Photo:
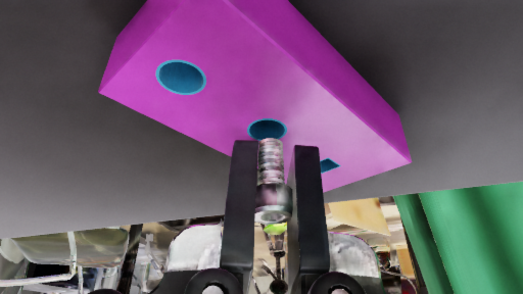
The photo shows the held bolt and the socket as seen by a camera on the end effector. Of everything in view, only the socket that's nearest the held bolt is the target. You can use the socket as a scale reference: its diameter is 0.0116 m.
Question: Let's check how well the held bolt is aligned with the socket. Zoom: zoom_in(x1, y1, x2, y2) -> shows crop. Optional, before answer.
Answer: zoom_in(150, 80, 320, 250)
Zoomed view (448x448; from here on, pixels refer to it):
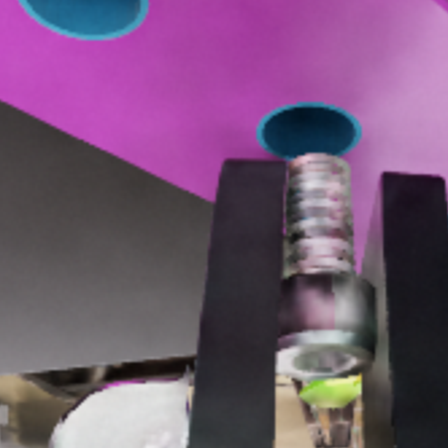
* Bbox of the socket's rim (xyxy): [262, 106, 355, 159]
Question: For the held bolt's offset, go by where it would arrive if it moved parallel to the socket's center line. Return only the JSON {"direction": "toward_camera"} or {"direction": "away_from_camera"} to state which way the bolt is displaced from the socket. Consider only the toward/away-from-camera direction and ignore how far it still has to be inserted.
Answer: {"direction": "toward_camera"}
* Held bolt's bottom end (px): (317, 172)
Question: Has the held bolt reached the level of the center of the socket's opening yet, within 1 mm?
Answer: No
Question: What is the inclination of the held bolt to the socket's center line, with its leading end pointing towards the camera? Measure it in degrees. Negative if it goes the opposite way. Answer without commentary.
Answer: 0
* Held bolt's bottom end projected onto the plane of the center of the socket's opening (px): (316, 123)
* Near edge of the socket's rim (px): (308, 106)
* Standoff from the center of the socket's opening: 7.1 mm
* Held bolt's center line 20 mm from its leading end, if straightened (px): (319, 330)
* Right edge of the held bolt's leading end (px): (350, 171)
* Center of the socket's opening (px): (308, 133)
